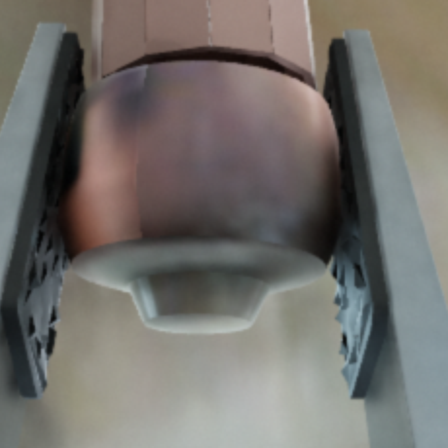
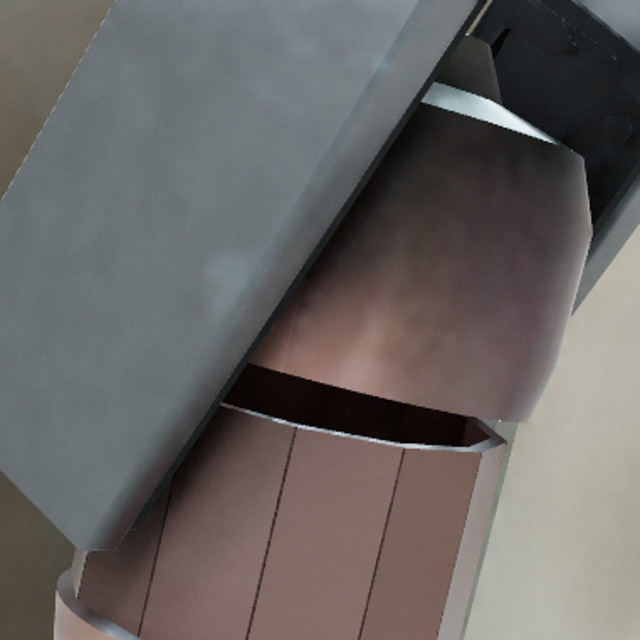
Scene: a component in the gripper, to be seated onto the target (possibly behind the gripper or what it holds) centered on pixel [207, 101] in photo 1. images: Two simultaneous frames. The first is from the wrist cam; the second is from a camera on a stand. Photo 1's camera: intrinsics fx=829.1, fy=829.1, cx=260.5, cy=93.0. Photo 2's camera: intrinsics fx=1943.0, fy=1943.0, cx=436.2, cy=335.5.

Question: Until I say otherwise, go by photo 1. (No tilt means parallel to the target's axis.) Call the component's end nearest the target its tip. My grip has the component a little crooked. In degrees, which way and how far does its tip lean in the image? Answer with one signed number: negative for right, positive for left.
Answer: -4°

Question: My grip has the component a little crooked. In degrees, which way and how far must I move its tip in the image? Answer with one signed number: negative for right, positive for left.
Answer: 4°

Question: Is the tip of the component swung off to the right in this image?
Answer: Yes.
